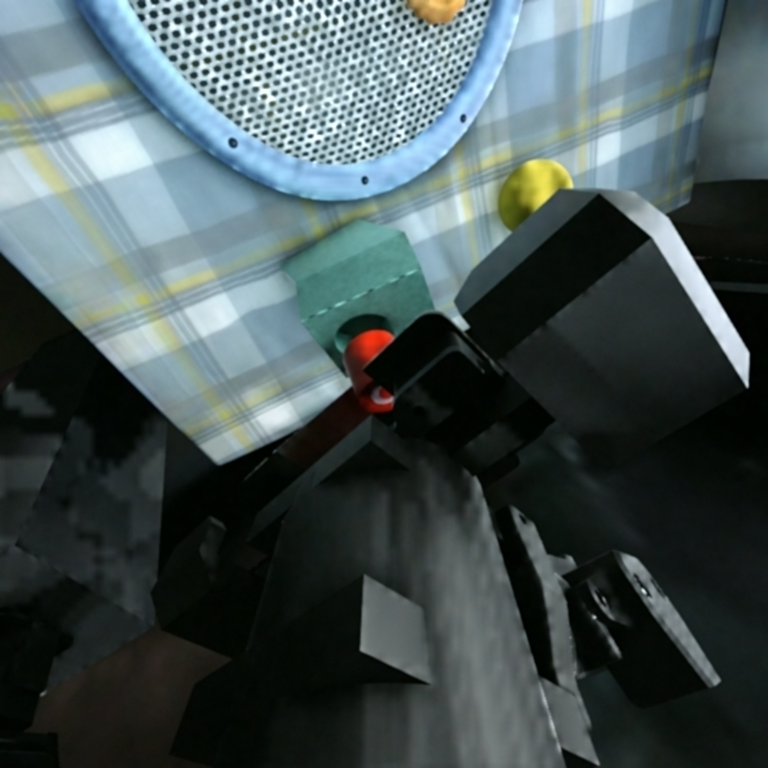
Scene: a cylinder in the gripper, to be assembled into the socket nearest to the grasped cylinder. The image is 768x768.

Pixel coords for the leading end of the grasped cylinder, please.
[369, 352]
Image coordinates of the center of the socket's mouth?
[365, 336]
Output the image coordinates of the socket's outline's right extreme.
[394, 329]
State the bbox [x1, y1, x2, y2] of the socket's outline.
[334, 313, 394, 357]
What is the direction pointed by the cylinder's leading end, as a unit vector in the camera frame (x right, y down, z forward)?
[-0.34, -0.72, 0.60]
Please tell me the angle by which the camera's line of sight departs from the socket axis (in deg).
47°
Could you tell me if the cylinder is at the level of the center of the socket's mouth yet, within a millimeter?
No
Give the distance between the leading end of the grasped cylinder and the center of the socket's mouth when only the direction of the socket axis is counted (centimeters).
1.12 cm
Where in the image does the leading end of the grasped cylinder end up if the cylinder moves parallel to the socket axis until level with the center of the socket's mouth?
[365, 336]
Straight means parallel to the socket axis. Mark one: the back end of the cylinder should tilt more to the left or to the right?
left
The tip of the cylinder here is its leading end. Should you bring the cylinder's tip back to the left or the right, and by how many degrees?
The right, 8°
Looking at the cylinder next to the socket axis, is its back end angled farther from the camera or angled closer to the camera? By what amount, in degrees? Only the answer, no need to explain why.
Closer, 2°
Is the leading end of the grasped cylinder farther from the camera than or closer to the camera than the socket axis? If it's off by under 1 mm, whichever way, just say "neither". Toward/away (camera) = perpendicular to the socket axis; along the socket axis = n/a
neither
